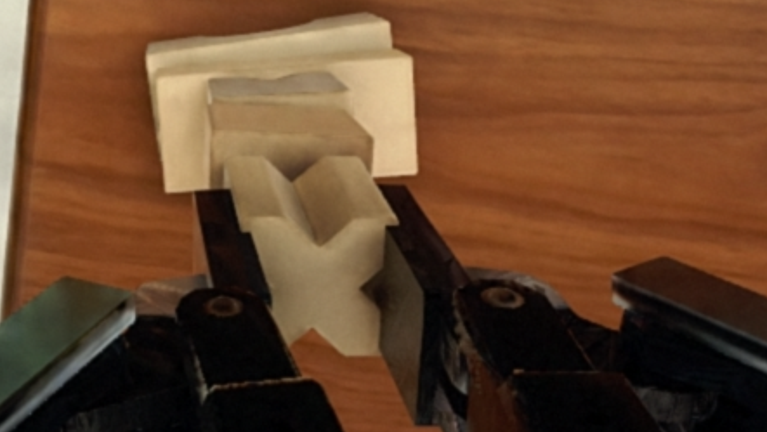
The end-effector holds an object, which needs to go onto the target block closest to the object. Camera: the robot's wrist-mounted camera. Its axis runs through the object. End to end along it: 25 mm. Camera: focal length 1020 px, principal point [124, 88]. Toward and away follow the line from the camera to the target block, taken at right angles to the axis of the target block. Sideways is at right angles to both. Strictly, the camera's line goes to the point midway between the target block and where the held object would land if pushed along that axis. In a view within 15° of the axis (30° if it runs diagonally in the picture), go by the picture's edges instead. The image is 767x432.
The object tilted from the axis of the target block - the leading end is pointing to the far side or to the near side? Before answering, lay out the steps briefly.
If it were straight, the object would be seen about 17° from end-on
It's seen about 27° from end-on
Its tail end leans 27 - 17 = 10° to the far side, so its leading end points to the near side
Answer: near side

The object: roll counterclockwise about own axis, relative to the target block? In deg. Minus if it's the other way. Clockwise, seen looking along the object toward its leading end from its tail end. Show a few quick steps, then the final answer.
Across its leading end, its midline runs from [221, 218] to [355, 218]
Matched to the target block, that would run from [221, 217] to [355, 219]
So it's rolled about 1° counterclockwise
Answer: +1

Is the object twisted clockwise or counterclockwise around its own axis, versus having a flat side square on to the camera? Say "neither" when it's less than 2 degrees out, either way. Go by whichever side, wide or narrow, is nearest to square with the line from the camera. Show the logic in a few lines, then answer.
Across its leading end, its midline runs from [221, 218] to [355, 218]
Square to the camera, that would run from [225, 241] to [352, 194]
So it's rolled about 23° clockwise
Answer: clockwise

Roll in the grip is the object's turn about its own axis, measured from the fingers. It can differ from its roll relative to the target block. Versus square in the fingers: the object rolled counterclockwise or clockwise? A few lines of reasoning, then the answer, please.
Across its leading end, its midline runs from [221, 218] to [355, 218]
Square in the fingers, that would run from [221, 220] to [355, 216]
So it's rolled about 2° clockwise
Answer: clockwise

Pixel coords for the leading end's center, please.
[288, 218]

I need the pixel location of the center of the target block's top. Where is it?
[288, 211]

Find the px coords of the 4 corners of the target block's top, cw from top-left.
[210, 129], [376, 135], [365, 292], [204, 285]

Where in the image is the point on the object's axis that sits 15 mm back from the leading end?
[304, 257]

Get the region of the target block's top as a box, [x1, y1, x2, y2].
[204, 129, 376, 292]

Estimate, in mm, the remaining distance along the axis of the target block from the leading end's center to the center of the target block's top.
4.2 mm

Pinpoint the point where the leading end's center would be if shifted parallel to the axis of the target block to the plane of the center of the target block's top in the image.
[286, 212]
